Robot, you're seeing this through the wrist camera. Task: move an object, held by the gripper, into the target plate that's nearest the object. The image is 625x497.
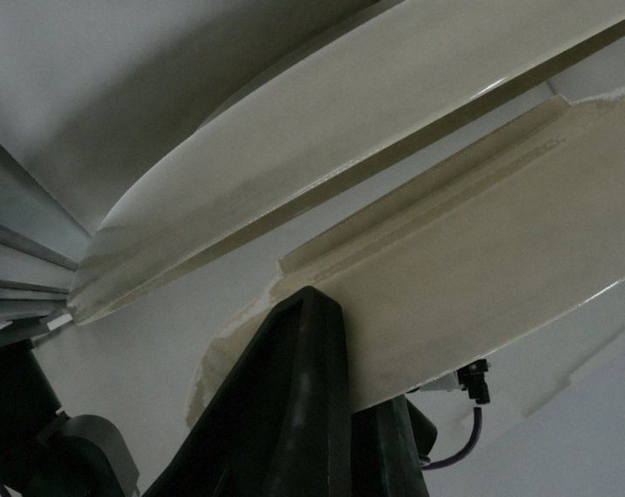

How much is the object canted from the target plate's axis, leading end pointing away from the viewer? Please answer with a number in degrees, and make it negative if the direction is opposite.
0
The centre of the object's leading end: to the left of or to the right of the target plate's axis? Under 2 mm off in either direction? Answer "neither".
right
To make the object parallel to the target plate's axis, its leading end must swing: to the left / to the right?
right
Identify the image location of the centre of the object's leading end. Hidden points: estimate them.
(409, 182)
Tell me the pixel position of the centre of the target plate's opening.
(385, 163)
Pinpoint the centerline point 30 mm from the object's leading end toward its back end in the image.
(455, 259)
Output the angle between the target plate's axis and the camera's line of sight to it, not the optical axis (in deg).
89°
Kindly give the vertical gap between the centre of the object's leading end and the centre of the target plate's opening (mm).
8.7 mm
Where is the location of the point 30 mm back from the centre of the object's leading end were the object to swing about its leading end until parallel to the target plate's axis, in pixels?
(451, 261)
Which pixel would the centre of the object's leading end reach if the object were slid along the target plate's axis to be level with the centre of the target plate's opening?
(396, 158)
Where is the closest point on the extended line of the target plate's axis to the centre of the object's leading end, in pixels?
(398, 188)
